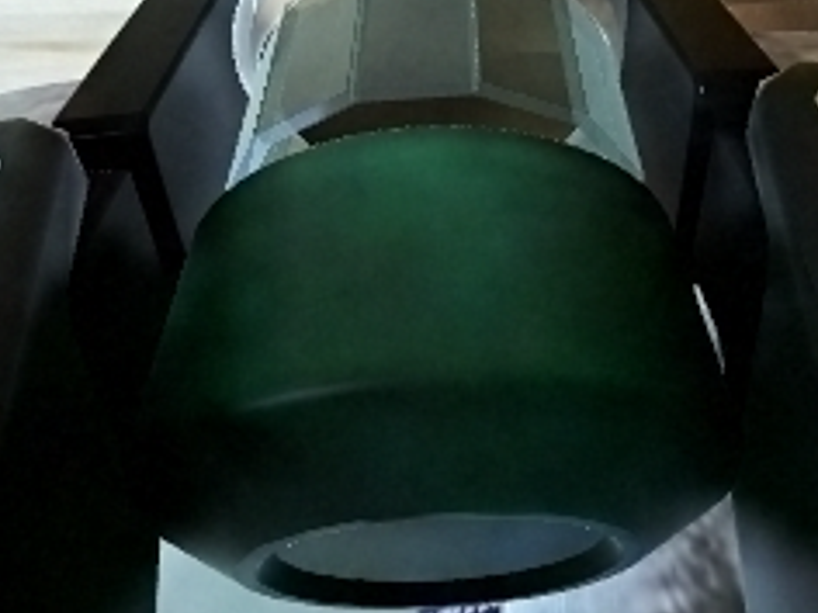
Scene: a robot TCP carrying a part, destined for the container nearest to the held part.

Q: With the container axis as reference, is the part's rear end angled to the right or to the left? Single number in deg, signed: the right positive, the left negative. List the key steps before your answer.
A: Leading end at (435, 272)
10 mm back along its center line: (438, 403)
If it were straight, that would be at (435, 403)
The difference has a component of 3.1 px to the right
At about 13.62 px/mm, that's 3.1 / 13.62 = 0.2 mm
Its rear end leans asin(0.2 / 10) = 1° that way, so its leading end points to the left
Final answer: 1
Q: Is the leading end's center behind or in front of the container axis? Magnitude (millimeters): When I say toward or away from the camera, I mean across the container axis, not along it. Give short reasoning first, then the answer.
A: Leading end at (435, 272), container at (436, 218)
Gap along the axis ≈ 2.7 mm
Pushed straight on, it lands at (435, 242)
Its miss has a component of 23.4 px away from the viewer
Scale that way ≈ 6.26 px/mm
Offset = 23.4 / 6.26 = 3.7 mm
Final answer: 3.7 mm behind
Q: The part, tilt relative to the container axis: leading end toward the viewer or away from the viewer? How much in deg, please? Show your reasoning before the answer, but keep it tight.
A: If it were straight, the part would be seen about 63° from end-on
It's seen about 63° from end-on
Its rear end leans 63 - 63 = 0°
Final answer: 0°
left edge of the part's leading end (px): (195, 280)
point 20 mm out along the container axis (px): (436, 508)
